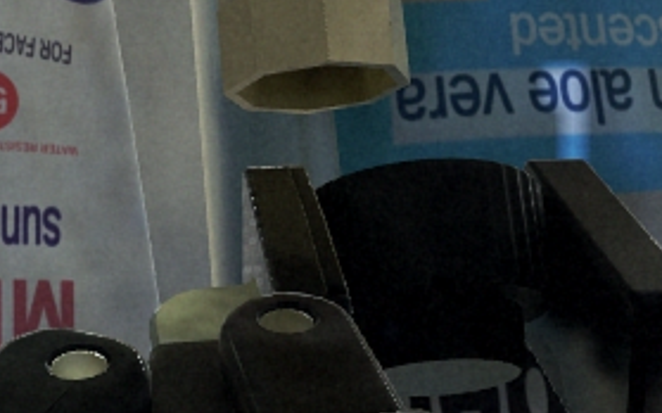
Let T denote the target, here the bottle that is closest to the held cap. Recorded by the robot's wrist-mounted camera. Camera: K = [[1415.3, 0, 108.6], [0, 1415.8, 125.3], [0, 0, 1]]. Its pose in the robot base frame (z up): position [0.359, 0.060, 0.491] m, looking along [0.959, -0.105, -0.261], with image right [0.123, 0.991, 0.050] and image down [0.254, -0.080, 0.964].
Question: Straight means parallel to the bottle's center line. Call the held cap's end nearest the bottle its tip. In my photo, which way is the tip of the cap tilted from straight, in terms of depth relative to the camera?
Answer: Away from the camera

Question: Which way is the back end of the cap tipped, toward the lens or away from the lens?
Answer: Toward the lens

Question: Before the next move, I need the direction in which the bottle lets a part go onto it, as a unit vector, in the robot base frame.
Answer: [0.00, 0.00, -1.00]

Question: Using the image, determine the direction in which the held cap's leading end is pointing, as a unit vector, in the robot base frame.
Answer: [0.14, 0.00, -0.99]

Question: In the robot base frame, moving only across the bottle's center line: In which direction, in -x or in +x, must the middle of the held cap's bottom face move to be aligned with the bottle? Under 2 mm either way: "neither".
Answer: neither

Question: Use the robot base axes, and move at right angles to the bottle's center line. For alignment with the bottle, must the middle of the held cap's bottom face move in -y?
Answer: Yes

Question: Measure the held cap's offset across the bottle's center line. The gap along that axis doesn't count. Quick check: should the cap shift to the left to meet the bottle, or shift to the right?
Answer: It should shift to the left.

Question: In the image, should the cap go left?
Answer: Yes

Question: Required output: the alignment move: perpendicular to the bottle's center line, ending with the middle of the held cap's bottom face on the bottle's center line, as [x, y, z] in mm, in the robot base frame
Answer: [1.3, -10.0, 0.0]

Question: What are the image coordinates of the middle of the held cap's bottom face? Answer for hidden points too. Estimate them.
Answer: (416, 200)

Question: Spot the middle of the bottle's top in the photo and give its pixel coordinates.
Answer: (317, 89)

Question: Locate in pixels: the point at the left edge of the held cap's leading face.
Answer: (296, 212)

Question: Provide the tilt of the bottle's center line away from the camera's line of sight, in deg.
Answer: 74°

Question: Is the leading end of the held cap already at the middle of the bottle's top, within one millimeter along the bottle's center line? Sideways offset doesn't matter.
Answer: No

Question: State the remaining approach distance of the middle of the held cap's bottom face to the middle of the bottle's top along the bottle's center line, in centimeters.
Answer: 1.46 cm

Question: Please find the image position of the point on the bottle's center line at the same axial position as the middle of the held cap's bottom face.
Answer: (328, 209)

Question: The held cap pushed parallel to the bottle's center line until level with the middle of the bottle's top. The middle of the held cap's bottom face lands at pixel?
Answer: (403, 78)

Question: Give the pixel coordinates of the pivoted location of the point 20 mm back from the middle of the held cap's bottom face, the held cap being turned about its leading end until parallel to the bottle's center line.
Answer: (435, 377)
